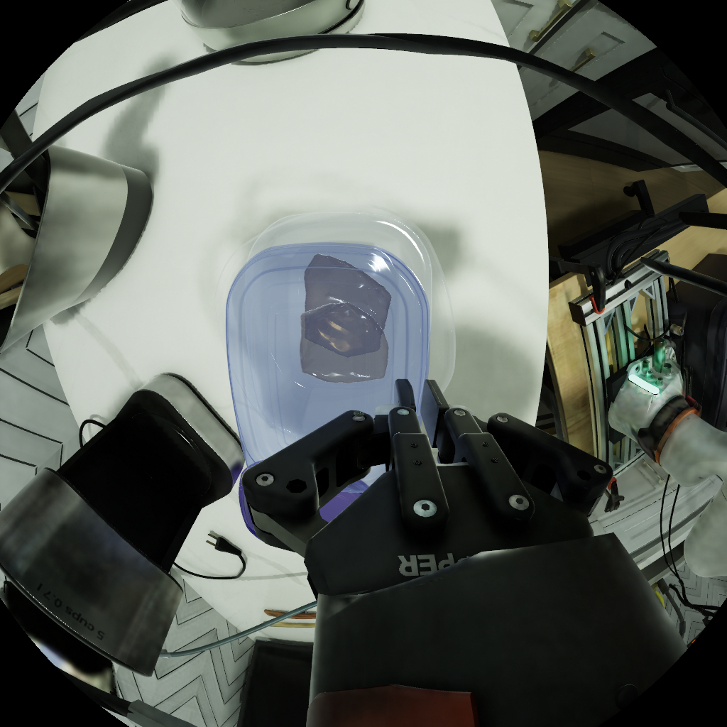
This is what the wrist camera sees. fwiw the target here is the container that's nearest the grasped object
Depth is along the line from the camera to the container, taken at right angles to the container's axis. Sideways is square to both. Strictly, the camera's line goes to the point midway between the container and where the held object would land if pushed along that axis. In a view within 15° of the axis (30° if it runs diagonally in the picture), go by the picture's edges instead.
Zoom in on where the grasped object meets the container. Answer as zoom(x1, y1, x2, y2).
zoom(170, 120, 600, 550)
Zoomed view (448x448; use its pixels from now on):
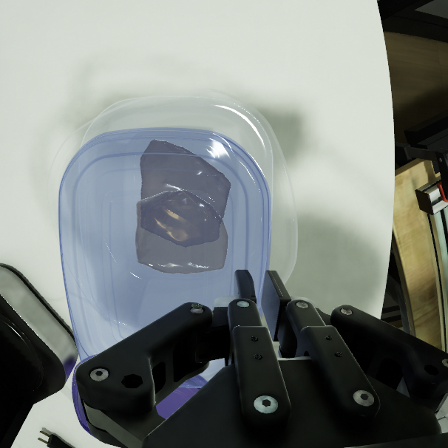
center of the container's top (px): x=171, y=230
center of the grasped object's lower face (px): x=157, y=277
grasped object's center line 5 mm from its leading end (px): x=155, y=281
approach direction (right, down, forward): [0.01, -0.36, 0.93]
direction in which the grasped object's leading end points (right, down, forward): [0.08, -0.33, 0.94]
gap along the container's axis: 15.6 mm
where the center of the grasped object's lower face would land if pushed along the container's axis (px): x=161, y=266
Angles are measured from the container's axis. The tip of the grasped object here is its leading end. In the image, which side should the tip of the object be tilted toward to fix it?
Left
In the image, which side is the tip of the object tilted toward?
Right
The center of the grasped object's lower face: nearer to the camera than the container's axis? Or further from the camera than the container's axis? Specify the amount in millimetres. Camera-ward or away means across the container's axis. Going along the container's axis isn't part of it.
24.1 mm further
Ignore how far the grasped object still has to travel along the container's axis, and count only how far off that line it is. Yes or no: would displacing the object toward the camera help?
Yes
